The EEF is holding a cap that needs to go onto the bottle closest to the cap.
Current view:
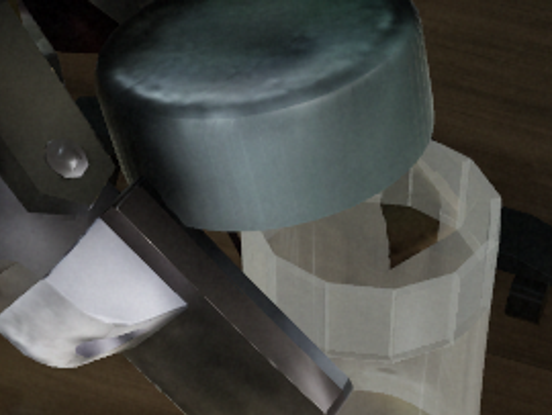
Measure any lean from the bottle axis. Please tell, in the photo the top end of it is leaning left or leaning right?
left

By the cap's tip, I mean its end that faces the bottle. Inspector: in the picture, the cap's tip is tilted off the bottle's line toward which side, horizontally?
Right

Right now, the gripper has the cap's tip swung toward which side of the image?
Right

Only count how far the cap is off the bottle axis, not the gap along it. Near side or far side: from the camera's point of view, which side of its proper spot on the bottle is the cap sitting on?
Far side

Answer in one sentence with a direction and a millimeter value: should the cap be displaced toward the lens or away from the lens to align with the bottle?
It should be displaced 3.8 mm toward the lens.

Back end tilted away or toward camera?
away

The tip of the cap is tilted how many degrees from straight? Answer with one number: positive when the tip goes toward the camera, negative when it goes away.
+5.6°

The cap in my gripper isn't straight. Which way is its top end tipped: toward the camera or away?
Away from the camera.

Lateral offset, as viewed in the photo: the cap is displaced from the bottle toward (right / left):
Left

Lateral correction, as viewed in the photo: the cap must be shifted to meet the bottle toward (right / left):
Right

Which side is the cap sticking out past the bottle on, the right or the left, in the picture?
left
